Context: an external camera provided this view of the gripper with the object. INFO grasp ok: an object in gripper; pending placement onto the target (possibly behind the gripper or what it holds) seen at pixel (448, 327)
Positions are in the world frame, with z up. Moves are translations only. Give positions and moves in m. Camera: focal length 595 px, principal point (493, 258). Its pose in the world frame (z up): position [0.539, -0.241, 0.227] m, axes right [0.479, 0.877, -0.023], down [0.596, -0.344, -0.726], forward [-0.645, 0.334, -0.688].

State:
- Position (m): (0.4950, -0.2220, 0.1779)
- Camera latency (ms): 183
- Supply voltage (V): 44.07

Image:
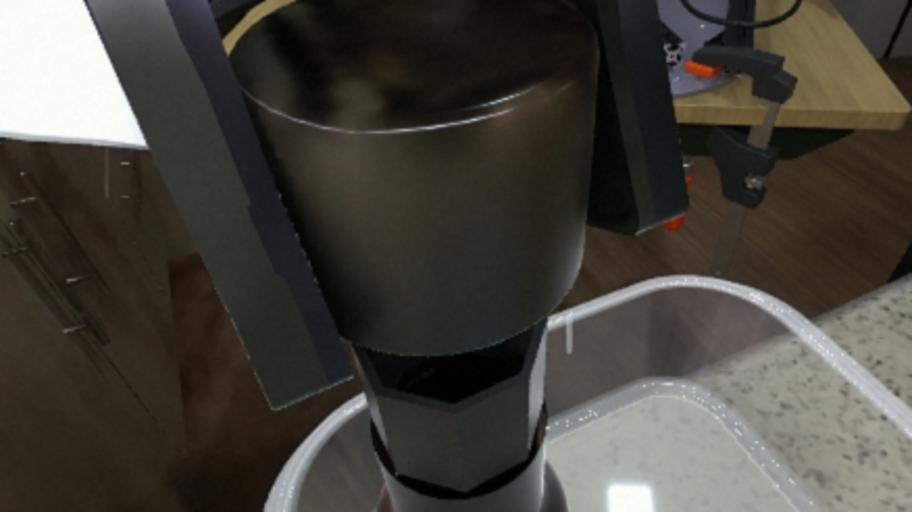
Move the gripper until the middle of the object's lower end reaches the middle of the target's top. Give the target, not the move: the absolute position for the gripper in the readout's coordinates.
(0.4919, -0.2209, 0.1587)

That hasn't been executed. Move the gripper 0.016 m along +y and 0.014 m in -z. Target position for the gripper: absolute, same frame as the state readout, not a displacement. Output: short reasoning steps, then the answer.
Now at (0.4950, -0.2220, 0.1779)
Move by (0.0000, 0.0160, -0.0140)
x: 0.4950 + 0.0000 = 0.4950
y: -0.2220 + 0.0160 = -0.2060
z: 0.1779 - 0.0140 = 0.1639
Final answer: (0.4950, -0.2060, 0.1639)
